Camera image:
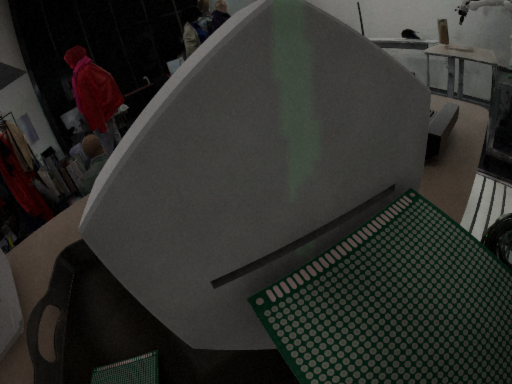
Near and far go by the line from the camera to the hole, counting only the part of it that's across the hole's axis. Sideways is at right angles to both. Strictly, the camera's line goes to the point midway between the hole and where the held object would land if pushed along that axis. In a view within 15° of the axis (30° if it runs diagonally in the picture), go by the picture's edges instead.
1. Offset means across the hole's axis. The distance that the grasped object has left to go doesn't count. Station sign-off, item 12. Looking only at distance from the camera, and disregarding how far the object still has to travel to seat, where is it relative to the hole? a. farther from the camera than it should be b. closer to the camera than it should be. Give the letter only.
a

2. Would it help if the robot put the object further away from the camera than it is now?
No

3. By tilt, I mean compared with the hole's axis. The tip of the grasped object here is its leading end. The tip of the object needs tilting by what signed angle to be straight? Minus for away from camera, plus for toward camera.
-8°

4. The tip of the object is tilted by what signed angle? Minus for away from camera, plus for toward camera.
+8°

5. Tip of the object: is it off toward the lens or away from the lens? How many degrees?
Toward the lens, 8°

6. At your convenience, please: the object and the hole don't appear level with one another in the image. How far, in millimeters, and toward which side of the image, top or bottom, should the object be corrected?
Toward the bottom, 5.3 mm

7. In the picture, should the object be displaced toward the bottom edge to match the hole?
Yes

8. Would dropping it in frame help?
Yes
